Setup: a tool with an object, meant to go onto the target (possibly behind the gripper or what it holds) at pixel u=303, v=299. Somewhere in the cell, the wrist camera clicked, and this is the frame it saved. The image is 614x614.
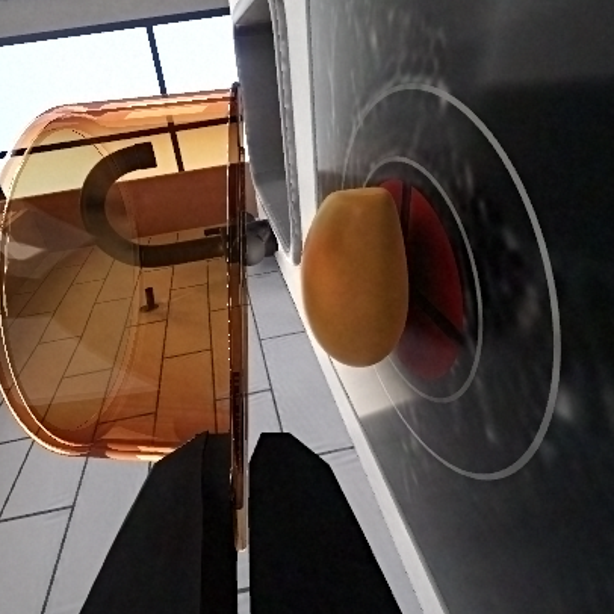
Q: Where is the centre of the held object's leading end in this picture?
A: (245,275)
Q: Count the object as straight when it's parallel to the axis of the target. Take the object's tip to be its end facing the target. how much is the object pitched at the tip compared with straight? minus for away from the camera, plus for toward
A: +2°
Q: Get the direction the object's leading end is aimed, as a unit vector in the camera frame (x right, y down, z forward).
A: [1.00, -0.02, 0.01]
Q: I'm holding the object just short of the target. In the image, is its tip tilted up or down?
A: Down
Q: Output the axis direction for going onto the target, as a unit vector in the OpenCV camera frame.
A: [0.98, -0.18, 0.06]
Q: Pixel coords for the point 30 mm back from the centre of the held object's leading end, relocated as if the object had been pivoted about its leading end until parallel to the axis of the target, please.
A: (123,297)
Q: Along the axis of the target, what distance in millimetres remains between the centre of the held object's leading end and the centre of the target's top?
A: 13.5 mm
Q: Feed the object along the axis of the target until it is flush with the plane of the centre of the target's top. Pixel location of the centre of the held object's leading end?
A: (299,265)
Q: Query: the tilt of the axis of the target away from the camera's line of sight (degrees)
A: 80°
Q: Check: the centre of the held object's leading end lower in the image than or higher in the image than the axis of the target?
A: higher
